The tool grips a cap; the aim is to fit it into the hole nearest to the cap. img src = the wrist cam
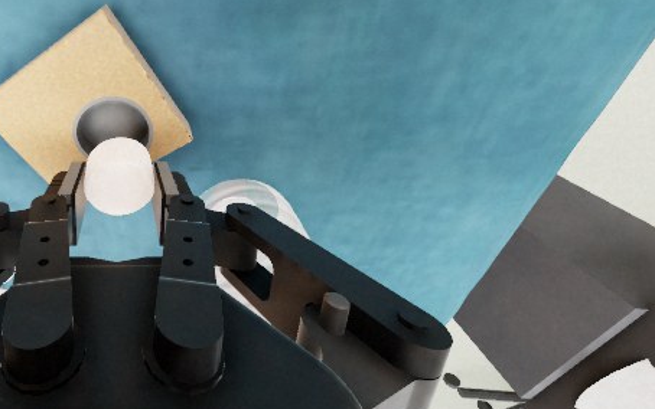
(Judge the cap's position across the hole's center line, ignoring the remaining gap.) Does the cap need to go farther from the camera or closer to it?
Closer to the camera, by 11.4 mm.
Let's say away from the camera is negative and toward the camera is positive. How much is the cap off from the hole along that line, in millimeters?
-11.4 mm
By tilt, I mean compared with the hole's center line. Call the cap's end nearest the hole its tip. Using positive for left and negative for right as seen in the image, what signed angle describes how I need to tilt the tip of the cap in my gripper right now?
-4°
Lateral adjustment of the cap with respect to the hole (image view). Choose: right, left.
Left
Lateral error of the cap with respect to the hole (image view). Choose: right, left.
Right
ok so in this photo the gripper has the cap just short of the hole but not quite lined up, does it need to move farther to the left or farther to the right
farther to the left
